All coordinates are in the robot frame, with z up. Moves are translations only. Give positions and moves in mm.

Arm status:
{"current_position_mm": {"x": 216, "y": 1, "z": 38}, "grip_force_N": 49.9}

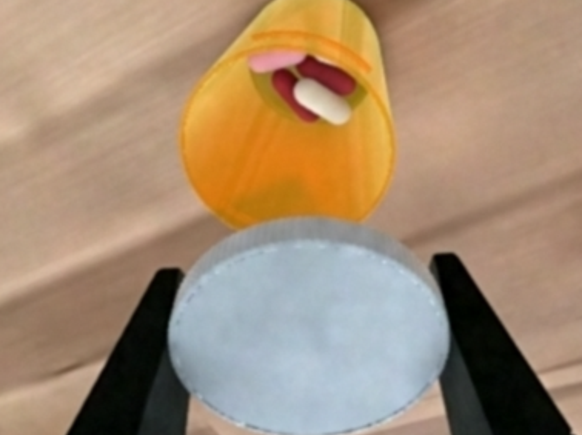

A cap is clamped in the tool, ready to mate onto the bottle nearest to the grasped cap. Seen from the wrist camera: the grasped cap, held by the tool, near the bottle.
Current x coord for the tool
216

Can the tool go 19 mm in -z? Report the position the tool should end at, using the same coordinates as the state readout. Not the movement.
{"x": 216, "y": 1, "z": 19}

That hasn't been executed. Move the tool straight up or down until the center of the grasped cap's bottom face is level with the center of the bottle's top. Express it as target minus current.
{"x": 0, "y": 0, "z": -24}
